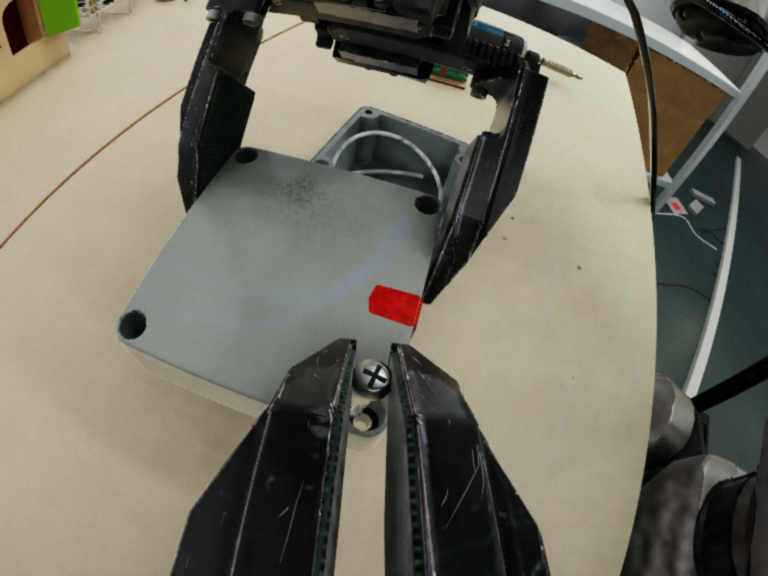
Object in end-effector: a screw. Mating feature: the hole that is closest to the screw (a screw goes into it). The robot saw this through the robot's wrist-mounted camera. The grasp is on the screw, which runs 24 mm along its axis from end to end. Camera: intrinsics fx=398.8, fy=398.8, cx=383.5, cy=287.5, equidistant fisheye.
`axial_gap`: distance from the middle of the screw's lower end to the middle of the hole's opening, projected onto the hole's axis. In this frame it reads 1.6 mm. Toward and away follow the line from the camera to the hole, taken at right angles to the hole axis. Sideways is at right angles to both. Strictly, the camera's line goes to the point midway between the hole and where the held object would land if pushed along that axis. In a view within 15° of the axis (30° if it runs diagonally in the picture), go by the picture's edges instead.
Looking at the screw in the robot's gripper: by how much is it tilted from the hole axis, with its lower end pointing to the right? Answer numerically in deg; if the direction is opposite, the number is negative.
-4
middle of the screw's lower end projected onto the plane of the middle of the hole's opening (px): [350, 410]
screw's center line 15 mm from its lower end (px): [364, 390]
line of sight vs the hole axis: 16°
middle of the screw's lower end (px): [351, 409]
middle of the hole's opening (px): [366, 413]
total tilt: 4°
